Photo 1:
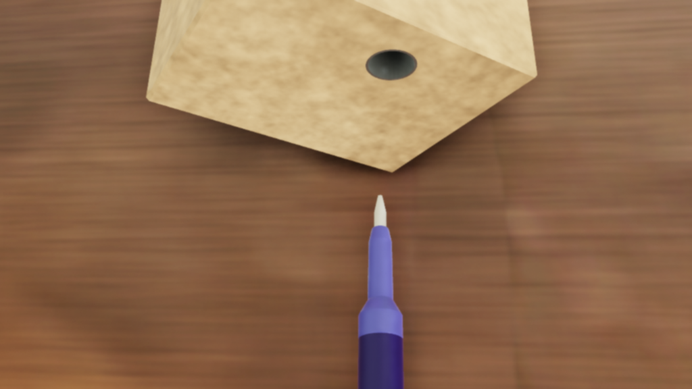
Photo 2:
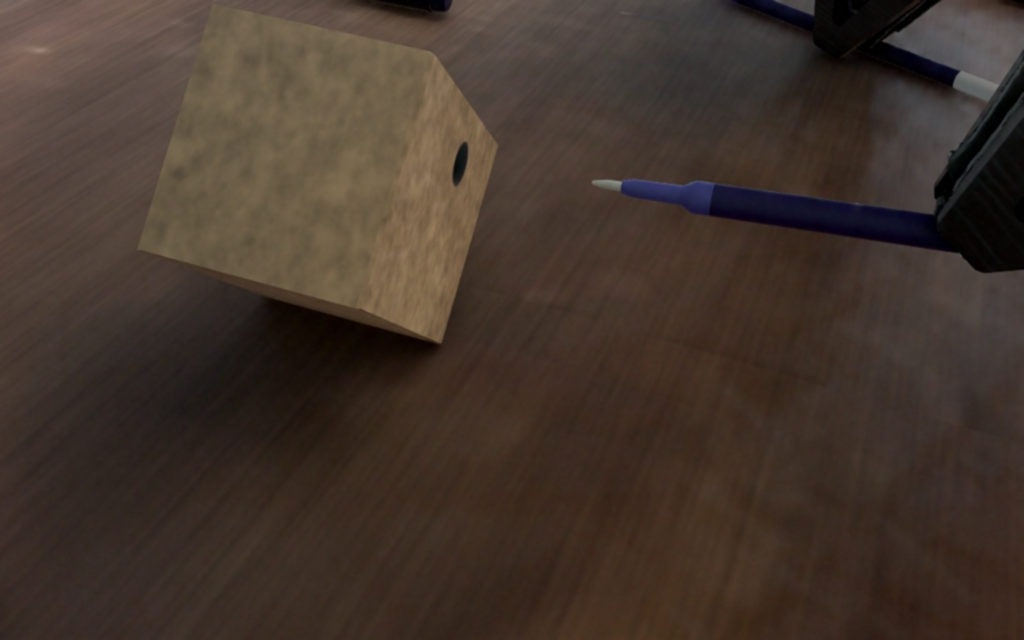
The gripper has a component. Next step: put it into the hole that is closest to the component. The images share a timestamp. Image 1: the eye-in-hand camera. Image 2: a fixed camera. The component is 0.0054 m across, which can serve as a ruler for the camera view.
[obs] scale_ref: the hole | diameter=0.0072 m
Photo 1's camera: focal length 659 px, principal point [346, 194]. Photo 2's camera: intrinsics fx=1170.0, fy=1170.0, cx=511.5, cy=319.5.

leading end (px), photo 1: [380, 196]
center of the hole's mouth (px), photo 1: [391, 65]
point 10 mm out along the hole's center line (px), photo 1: [392, 120]
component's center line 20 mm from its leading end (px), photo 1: [380, 339]
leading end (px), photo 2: [592, 182]
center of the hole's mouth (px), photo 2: [460, 164]
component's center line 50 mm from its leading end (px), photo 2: [905, 228]
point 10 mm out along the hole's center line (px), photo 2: [515, 177]
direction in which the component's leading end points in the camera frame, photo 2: [-0.95, -0.17, 0.26]
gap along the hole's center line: 23.7 mm
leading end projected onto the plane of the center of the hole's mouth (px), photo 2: [458, 150]
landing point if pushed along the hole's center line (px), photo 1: [378, 53]

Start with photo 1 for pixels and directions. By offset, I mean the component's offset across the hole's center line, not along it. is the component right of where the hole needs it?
no

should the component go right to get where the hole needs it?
yes

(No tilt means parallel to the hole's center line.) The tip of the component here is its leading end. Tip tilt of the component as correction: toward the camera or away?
As correction, the tip should be tilted 6° toward the camera.

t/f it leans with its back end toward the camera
true

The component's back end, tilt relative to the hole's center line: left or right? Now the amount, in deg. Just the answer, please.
0°

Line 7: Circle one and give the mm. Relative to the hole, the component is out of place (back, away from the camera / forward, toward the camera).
Forward, toward the camera, 3.2 mm

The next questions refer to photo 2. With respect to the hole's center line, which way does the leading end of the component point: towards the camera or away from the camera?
away

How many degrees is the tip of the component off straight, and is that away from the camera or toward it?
3°, away from the camera
